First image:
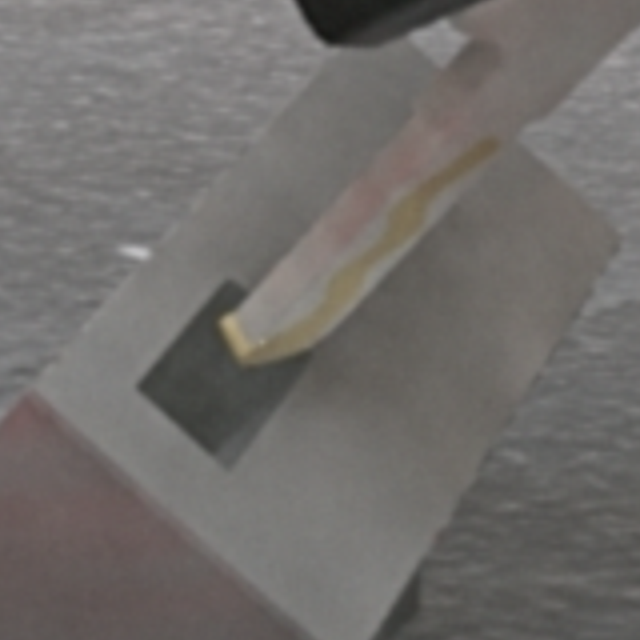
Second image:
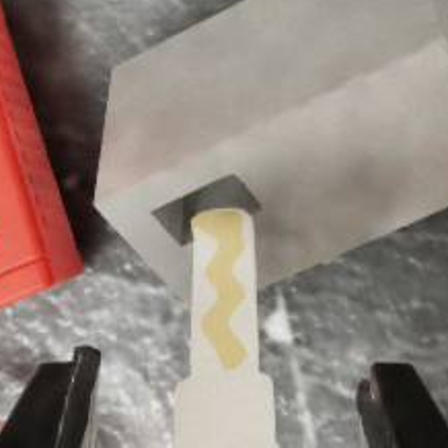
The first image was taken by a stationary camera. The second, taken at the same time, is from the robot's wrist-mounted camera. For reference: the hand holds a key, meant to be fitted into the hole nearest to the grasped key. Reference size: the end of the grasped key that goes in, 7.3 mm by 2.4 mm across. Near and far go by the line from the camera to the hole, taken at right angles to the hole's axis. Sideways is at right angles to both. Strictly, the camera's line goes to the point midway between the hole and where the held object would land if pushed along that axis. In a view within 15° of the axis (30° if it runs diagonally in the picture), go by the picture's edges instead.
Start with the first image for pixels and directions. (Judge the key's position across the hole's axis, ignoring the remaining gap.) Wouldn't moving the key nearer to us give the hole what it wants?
Yes

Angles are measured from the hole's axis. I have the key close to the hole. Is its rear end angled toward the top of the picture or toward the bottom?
Top

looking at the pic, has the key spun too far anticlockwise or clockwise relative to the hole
clockwise

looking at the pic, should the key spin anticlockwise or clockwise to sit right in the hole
anticlockwise

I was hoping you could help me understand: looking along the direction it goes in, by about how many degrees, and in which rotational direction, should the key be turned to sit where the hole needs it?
27° counterclockwise
